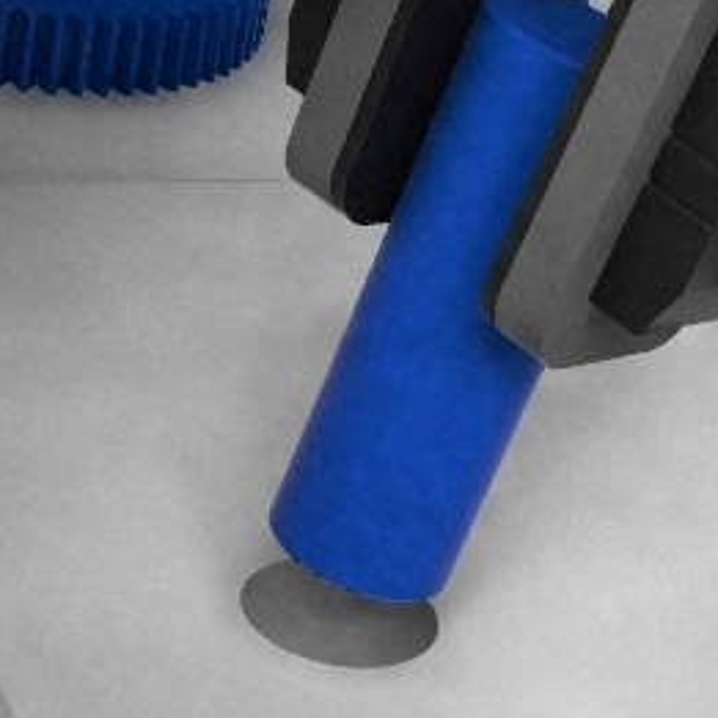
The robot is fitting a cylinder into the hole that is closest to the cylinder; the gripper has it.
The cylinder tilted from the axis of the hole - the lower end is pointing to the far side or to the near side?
Near side
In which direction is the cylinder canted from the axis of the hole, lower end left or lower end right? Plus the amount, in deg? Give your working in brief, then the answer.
Lower end at (357, 550)
30 mm back along its center line: (490, 243)
If it were straight, that would be at (423, 233)
The difference has a component of 68.1 px right
At about 12.57 px/mm, that's 68.1 / 12.57 = 5.4 mm
Its rear end leans asin(5.4 / 30) = 10° that way, so its lower end points left
=> 10° left
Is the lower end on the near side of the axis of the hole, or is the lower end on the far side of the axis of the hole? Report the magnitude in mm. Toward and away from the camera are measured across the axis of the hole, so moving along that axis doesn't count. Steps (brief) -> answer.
Lower end at (357, 550), hole at (340, 609)
Gap along the axis ≈ 6.4 mm
Pushed straight in, it lands at (344, 612)
Its miss has a component of 2.5 px to the near side
Scale that way ≈ 6.26 px/mm
Offset = 2.5 / 6.26 = 0.4 mm
=> 0.4 mm to the near side
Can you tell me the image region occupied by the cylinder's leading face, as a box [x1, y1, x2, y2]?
[266, 496, 446, 605]
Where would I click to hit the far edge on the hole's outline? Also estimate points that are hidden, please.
(351, 559)
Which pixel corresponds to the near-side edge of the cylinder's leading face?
(349, 594)
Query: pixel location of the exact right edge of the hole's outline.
(438, 629)
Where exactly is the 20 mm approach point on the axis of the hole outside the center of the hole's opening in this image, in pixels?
(382, 407)
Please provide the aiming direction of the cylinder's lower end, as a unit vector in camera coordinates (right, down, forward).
[-0.41, 0.83, 0.38]
